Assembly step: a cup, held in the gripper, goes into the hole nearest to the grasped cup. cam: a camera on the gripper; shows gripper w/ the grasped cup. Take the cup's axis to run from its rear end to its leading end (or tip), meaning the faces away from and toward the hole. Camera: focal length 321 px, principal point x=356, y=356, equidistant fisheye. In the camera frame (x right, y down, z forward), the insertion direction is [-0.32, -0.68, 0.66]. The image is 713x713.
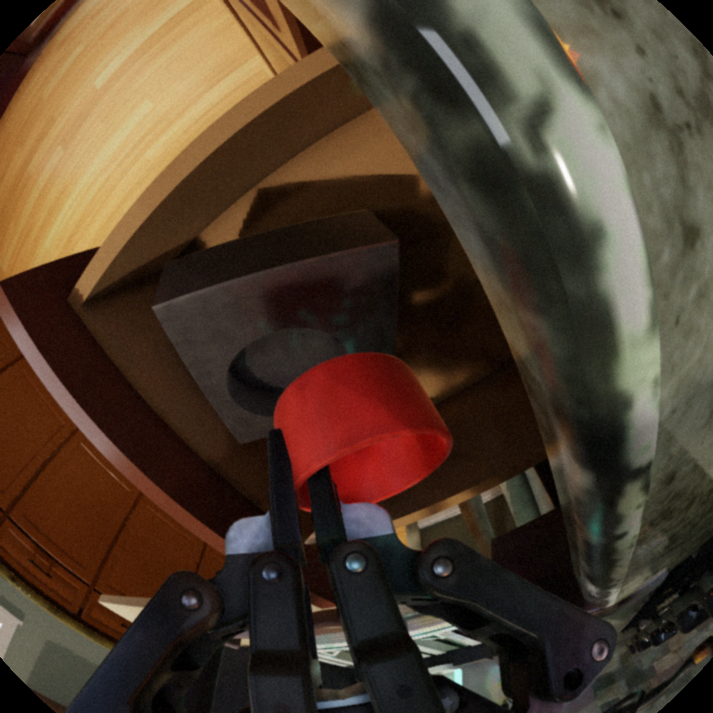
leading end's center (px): x=344, y=401
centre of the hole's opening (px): x=290, y=378
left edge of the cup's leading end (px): x=277, y=422
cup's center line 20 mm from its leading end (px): x=363, y=449
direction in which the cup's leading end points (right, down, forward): [-0.32, -0.69, 0.65]
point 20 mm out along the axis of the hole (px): x=299, y=414
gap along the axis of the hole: 30.8 mm
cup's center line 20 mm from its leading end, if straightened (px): x=363, y=449
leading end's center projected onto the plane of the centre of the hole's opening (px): x=322, y=343

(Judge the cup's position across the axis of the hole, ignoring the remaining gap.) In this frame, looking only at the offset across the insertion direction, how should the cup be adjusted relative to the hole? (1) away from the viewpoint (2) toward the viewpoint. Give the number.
1

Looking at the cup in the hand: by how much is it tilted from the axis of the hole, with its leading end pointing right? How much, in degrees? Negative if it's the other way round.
0
